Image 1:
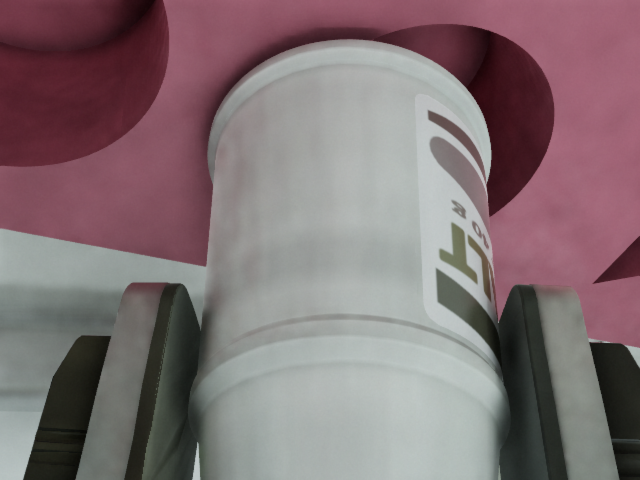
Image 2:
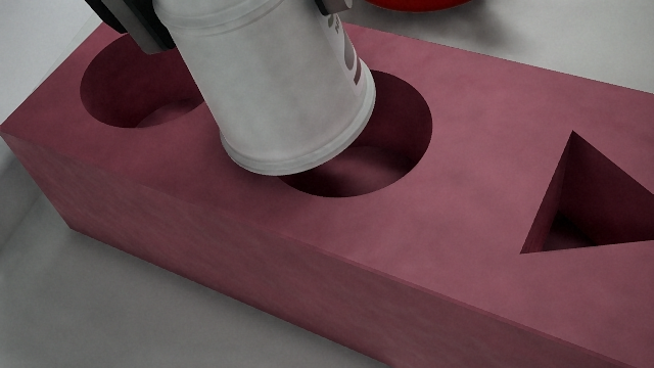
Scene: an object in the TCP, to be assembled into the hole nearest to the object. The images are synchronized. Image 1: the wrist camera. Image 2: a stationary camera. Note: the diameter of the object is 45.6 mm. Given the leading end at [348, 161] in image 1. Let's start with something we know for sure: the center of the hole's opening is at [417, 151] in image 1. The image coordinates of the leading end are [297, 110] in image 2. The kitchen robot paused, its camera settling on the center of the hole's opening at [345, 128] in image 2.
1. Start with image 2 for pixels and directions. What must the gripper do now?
Tilt the object's rear end 10° to the right, pivoting on its leading end. Move the object 12.1 mm to the right and 6.1 mm nearer to the camera. Then guide it straight in.
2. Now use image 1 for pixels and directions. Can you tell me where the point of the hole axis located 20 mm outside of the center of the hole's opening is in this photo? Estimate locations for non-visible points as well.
[447, 231]
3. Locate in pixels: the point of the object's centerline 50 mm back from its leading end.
[342, 439]
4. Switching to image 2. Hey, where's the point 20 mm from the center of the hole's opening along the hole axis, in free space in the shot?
[336, 76]
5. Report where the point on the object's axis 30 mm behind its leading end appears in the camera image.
[255, 31]
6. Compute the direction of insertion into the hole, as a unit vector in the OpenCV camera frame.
[0.14, 0.61, 0.78]
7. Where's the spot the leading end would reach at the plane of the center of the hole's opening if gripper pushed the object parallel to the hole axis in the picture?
[300, 122]
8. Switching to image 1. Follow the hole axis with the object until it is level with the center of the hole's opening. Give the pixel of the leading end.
[343, 143]
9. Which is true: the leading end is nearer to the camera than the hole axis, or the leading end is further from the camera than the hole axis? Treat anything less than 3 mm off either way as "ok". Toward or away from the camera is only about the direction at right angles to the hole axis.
Nearer
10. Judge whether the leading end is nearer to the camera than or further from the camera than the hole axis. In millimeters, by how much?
Nearer, 6.8 mm
